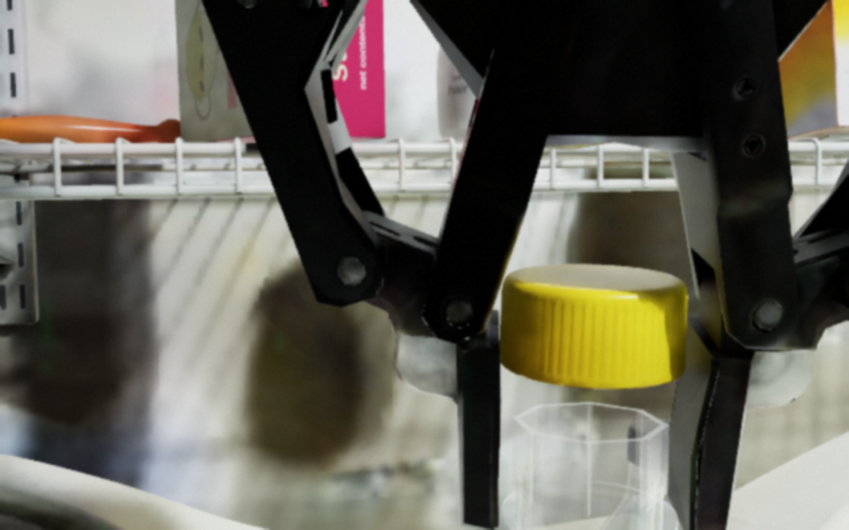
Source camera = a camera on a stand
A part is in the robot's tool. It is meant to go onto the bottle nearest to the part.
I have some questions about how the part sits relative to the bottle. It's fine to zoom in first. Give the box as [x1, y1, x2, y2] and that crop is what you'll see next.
[430, 220, 710, 500]
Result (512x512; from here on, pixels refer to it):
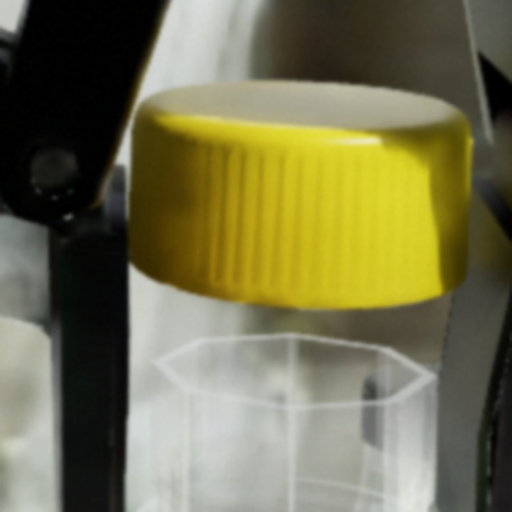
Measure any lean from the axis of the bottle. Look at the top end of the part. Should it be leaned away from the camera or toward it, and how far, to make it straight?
Away from the camera, 3 degrees
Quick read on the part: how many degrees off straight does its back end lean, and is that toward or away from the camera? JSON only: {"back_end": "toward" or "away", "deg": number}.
{"back_end": "toward", "deg": 3}
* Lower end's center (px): (293, 262)
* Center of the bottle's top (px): (291, 367)
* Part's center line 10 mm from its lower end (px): (296, 168)
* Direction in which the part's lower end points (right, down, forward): [-0.01, 0.99, 0.15]
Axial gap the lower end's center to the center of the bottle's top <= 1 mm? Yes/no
No
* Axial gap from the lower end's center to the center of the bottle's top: 11.1 mm
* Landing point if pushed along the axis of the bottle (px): (291, 365)
